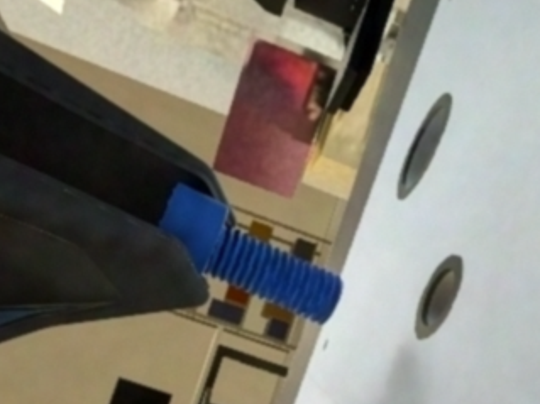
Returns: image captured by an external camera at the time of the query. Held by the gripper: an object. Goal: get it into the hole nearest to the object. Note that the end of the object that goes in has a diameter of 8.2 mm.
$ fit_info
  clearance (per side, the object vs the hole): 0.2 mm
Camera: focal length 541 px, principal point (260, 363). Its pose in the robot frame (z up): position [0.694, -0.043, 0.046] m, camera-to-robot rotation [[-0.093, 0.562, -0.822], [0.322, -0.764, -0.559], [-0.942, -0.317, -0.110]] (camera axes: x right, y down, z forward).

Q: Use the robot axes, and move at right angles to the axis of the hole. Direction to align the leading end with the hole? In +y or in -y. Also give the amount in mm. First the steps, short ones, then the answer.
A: Move down in the image ≈ -5.9 mm, along [0.40, -0.92, 0.00]
Move away from the camera ≈ -6.7 mm, along [-0.92, -0.40, 0.00]
y: -5.9 × -0.92 + -6.7 × -0.4 = 8.1 mm
Answer: +y, 8.1 mm

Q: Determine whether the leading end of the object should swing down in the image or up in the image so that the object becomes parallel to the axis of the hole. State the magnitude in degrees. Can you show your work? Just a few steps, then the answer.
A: Leading end at (331, 301)
20 mm back along its center line: (213, 248)
If it were straight, that would be at (209, 258)
The difference has a component of 11.3 px up in the image
At about 6.74 px/mm, that's 11.3 / 6.74 = 1.7 mm
Its back end leans asin(1.7 / 20) = 5° that way, so its leading end points down in the image
Answer: Up, 5 degrees

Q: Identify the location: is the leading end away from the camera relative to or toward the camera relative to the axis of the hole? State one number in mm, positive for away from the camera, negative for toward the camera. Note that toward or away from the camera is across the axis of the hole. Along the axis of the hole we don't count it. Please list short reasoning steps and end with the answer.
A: Leading end at (331, 301), hole at (437, 297)
Gap along the axis ≈ 13.0 mm
Pushed straight in, it lands at (407, 328)
Its miss has a component of 15.6 px away from the camera
Scale that way ≈ 2.34 px/mm
Offset = 15.6 / 2.34 = 6.7 mm
Answer: +6.7

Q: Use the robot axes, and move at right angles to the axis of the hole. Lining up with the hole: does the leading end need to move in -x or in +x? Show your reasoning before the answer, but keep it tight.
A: Move down in the image ≈ -5.9 mm, along [0.40, -0.92, 0.00]
Move away from the camera ≈ -6.7 mm, along [-0.92, -0.40, 0.00]
x: -5.9 × 0.4 + -6.7 × -0.92 = 3.8 mm
Answer: +x

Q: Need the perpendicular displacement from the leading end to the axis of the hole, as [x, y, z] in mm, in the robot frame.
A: [3.8, 8.1, 0.0]

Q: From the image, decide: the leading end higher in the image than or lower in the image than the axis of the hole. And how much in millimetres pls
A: Lower, 5.9 mm

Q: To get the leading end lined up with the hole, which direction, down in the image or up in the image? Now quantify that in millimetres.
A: Up, 5.9 mm

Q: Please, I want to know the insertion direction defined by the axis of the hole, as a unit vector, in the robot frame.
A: [0.00, 0.00, -1.00]

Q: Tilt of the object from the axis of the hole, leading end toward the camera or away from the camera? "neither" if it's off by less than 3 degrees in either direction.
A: Away
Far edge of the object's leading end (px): (324, 298)
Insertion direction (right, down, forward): [0.94, 0.32, 0.11]
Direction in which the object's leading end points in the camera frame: [0.90, 0.37, 0.22]
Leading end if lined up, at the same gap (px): (354, 266)
